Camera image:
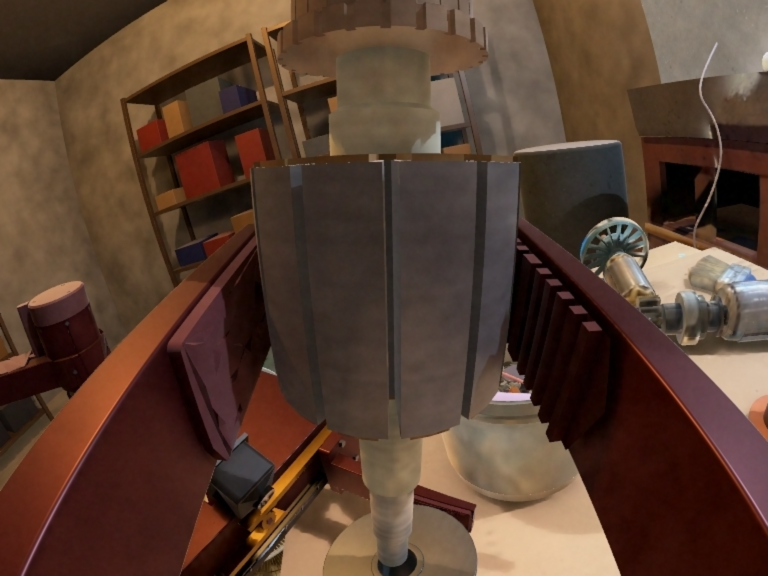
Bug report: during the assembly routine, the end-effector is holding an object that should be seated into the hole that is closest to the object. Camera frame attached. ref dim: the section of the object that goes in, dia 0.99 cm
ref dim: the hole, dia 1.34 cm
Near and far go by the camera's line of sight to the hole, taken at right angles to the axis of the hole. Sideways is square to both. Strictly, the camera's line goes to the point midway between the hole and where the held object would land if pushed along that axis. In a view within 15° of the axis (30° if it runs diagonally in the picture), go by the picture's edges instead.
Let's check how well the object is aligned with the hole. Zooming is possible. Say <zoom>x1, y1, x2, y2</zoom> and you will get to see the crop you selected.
<zoom>340, 466, 450, 576</zoom>
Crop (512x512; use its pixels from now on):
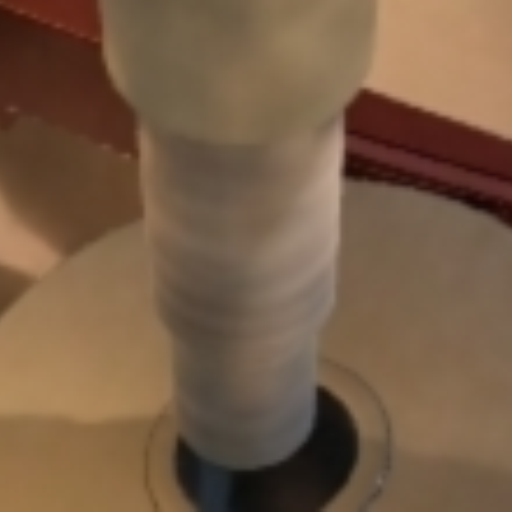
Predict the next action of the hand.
Swing the object's rear end 11° left and 4° to the far side, pivoting on its leading end. Then slide it straight in.
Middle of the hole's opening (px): (266, 450)
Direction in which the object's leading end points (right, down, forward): [0.02, 0.94, 0.35]
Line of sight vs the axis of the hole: 30°
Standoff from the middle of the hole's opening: 5.7 mm
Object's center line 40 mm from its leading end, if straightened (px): (95, 105)
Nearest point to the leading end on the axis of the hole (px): (249, 417)
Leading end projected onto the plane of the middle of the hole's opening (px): (261, 451)
